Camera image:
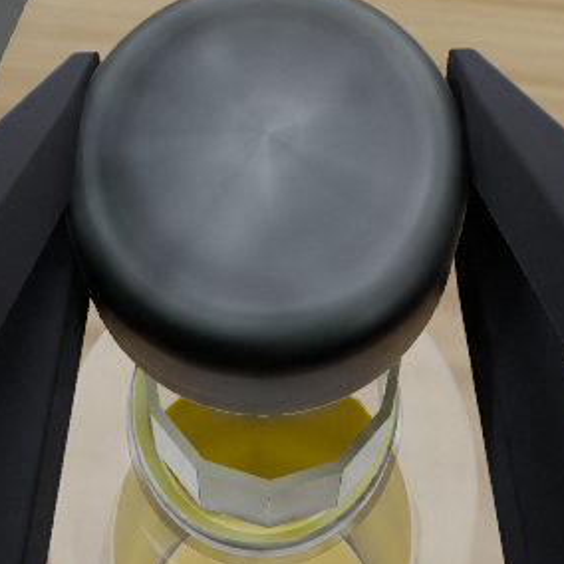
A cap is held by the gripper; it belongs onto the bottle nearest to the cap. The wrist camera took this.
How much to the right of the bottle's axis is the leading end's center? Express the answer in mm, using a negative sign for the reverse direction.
-1
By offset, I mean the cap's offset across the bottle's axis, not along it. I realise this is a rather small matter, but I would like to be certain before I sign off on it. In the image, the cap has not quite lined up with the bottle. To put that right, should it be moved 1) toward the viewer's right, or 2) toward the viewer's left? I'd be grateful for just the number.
1
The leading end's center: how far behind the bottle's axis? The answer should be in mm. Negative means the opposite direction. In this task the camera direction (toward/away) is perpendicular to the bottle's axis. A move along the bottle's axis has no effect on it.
0
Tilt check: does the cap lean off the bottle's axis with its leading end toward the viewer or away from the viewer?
away
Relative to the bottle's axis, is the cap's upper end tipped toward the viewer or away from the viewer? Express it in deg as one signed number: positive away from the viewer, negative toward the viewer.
-6
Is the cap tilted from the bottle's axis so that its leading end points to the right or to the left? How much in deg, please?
right, 1°
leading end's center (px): (268, 208)
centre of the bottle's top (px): (272, 340)
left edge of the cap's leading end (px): (82, 206)
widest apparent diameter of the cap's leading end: 378 px
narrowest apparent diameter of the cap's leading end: 368 px
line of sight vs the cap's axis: 23°
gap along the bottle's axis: 36 mm
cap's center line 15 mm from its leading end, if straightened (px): (270, 133)
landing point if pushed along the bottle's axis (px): (266, 341)
